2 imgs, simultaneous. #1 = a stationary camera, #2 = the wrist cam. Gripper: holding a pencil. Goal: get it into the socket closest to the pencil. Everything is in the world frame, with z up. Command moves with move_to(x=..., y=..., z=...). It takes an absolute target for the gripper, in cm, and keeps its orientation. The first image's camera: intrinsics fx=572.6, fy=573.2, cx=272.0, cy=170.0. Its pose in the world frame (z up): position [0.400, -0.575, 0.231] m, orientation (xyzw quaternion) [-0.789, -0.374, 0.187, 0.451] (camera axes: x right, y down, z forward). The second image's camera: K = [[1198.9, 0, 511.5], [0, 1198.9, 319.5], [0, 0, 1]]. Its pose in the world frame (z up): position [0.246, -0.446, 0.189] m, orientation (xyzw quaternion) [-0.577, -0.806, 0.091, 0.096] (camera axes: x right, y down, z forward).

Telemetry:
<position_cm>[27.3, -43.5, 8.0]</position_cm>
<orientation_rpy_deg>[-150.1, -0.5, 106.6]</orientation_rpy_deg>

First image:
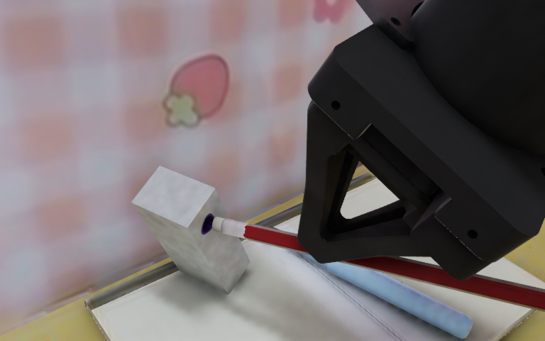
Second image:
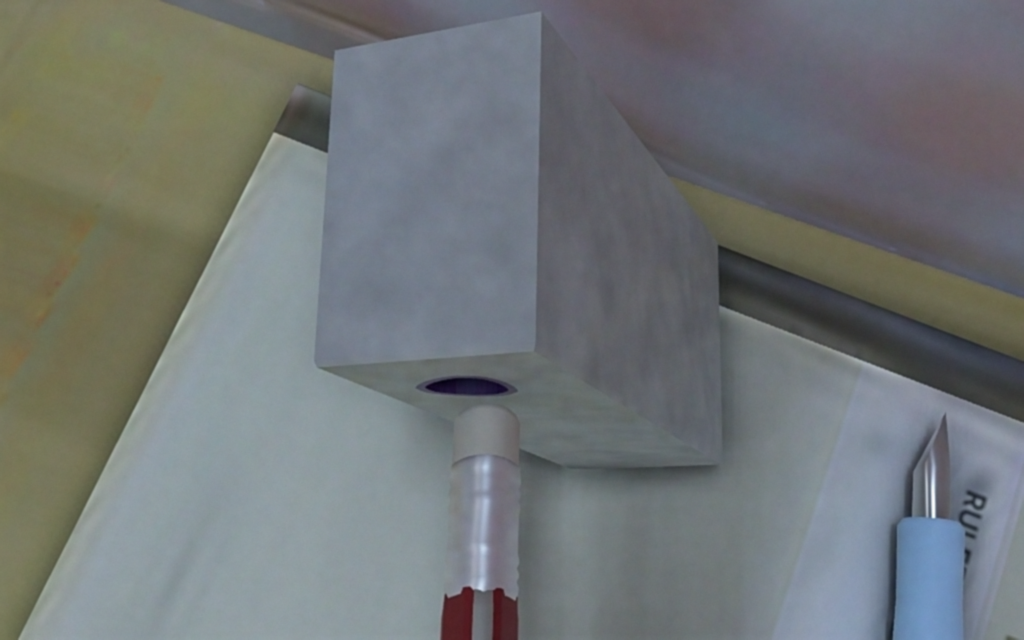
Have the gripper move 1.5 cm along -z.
move_to(x=27.3, y=-43.5, z=6.5)
